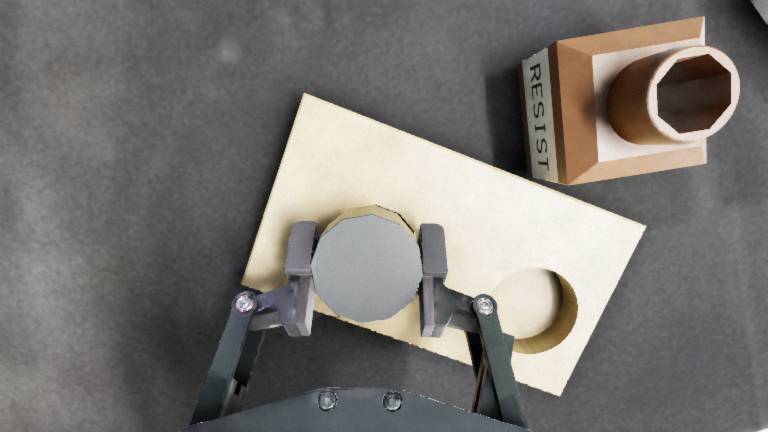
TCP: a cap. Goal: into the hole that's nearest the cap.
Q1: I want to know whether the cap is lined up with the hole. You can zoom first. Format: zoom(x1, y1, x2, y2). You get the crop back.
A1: zoom(220, 120, 430, 330)
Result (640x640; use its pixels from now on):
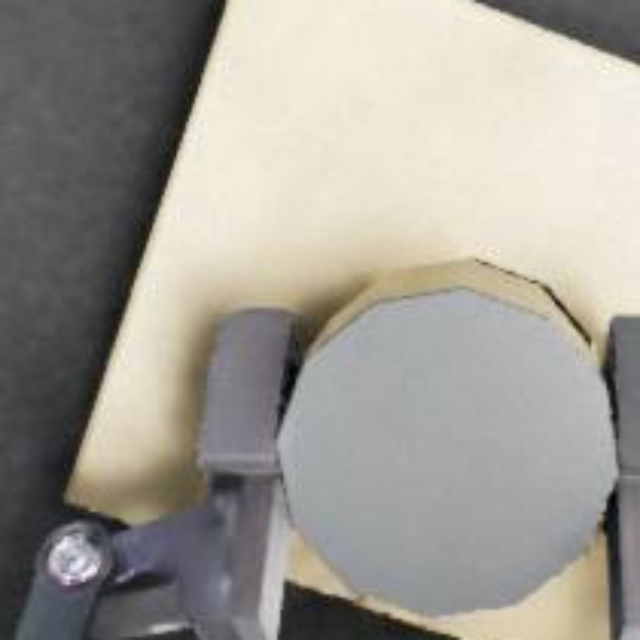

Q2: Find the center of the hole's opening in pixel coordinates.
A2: x=458, y=405

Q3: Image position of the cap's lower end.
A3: x=453, y=403

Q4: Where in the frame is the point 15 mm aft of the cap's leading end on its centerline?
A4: x=449, y=438

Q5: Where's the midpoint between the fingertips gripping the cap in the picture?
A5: x=452, y=379

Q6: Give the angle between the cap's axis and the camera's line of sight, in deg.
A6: 15

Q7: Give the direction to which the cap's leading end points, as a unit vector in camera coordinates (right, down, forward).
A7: [-0.01, -0.16, 0.99]

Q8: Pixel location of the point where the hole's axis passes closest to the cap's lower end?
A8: x=455, y=427

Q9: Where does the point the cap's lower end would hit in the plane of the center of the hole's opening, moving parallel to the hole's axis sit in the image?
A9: x=455, y=382

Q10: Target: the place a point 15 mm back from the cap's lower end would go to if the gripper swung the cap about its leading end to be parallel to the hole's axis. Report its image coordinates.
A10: x=448, y=441

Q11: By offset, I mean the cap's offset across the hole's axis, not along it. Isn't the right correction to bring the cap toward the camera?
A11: No

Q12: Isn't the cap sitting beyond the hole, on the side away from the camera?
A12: No
